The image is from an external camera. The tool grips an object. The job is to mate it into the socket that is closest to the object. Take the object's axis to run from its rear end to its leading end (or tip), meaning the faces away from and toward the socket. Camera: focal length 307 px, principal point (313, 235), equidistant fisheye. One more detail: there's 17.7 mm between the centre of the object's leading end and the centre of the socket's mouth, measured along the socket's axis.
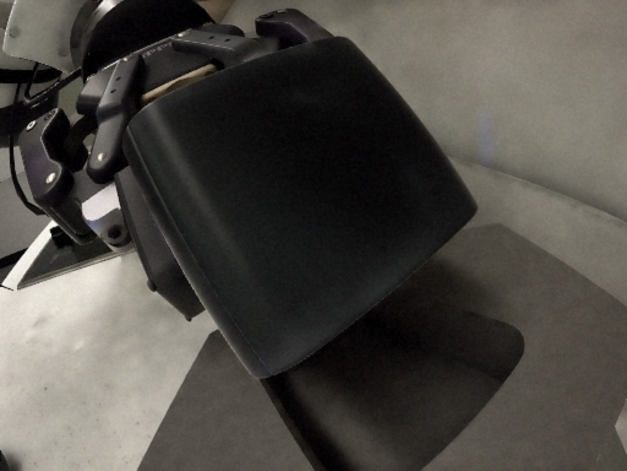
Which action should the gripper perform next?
Tilt the object's rear end 8 degrees right and 19 degrees towards the camera, pivoting on its leading end. Then push it straight in.

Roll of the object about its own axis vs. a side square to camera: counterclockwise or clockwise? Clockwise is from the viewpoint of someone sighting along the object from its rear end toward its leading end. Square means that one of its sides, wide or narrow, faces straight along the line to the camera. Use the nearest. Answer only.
Counterclockwise

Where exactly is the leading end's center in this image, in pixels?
(328, 293)

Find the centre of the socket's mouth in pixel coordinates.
(353, 347)

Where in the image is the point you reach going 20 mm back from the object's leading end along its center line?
(283, 226)

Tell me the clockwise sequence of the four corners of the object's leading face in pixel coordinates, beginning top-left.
(245, 335), (349, 263), (496, 196), (257, 394)

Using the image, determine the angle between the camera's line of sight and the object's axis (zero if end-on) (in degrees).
83

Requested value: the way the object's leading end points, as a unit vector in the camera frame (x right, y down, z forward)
[0.56, 0.83, -0.06]

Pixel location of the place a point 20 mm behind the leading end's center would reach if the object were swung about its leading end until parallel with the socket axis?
(293, 221)

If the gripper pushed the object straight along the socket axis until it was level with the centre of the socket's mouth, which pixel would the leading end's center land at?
(354, 345)
